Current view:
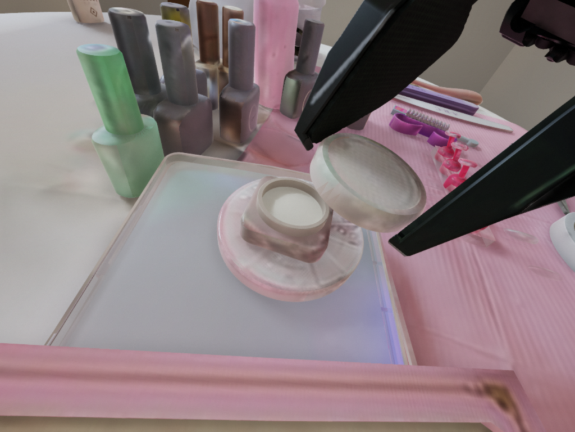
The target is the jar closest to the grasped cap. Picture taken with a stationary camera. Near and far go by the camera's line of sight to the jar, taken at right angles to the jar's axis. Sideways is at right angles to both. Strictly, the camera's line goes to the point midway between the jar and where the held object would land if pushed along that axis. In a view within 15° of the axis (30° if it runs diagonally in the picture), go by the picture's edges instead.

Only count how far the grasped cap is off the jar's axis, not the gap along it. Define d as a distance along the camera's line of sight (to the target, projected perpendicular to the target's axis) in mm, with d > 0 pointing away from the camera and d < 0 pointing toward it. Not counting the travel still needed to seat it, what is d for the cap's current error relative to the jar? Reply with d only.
-3.4
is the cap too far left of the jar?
no
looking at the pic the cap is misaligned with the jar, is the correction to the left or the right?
to the left
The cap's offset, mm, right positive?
17.6 mm
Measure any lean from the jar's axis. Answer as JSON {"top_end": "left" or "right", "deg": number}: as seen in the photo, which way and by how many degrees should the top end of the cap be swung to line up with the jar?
{"top_end": "left", "deg": 8}
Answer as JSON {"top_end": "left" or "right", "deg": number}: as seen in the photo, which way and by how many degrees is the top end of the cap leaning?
{"top_end": "right", "deg": 8}
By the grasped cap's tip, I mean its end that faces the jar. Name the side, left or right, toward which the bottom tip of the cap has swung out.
left
